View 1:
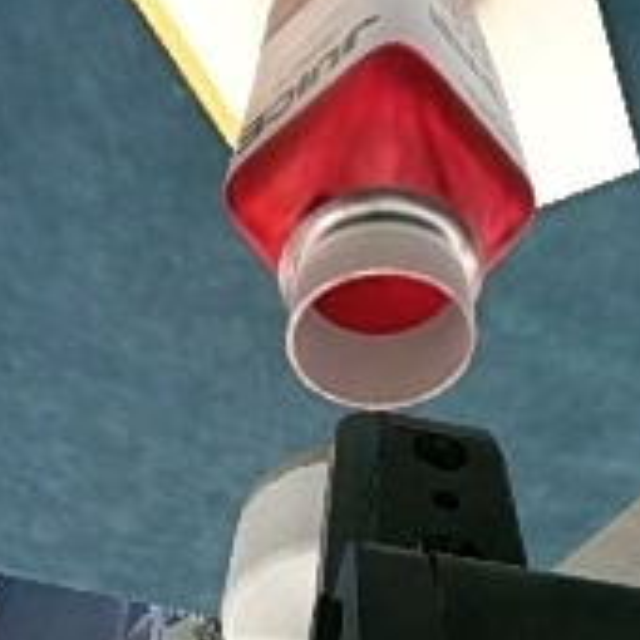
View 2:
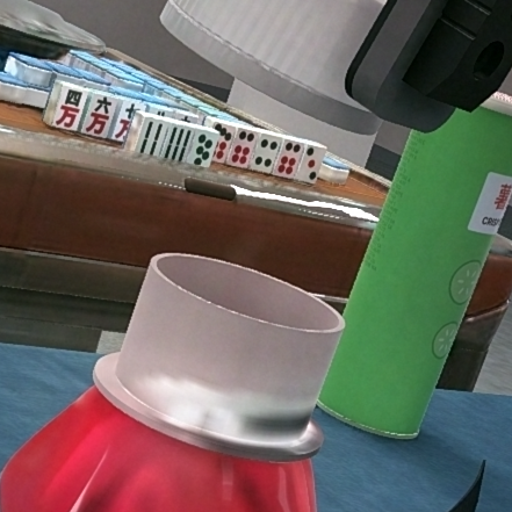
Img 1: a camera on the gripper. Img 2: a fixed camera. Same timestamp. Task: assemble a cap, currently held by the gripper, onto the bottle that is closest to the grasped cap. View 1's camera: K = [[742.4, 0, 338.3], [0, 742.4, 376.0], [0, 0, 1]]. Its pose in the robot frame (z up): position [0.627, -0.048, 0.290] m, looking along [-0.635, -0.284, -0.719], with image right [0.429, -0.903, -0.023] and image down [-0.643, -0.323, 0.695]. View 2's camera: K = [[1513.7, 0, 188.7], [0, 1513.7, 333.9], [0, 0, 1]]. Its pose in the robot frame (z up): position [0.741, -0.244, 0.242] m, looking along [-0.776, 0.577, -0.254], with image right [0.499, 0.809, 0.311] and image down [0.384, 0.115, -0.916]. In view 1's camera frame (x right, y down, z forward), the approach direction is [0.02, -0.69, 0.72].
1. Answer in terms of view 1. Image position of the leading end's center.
(367, 536)
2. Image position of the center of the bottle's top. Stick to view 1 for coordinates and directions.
(380, 345)
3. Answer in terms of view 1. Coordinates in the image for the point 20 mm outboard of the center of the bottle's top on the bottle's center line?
(383, 426)
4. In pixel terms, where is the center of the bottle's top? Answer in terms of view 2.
(248, 290)
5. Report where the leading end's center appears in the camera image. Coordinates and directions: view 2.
(268, 74)
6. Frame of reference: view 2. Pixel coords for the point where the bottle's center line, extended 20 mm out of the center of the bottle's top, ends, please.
(287, 176)
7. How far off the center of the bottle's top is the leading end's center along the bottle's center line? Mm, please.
34.0 mm
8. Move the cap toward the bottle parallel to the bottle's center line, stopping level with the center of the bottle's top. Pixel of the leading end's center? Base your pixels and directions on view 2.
(203, 265)
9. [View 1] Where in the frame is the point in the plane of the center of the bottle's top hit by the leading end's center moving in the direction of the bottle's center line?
(366, 386)
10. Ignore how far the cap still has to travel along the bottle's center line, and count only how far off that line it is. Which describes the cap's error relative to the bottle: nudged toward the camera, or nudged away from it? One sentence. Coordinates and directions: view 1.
It's nudged away from the camera.
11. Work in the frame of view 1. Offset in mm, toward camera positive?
-10.5 mm
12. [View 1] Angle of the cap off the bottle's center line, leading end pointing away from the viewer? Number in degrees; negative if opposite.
10
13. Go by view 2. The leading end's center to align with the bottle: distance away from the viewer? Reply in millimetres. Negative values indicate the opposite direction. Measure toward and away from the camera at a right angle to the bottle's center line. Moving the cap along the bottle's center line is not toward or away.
-6.9
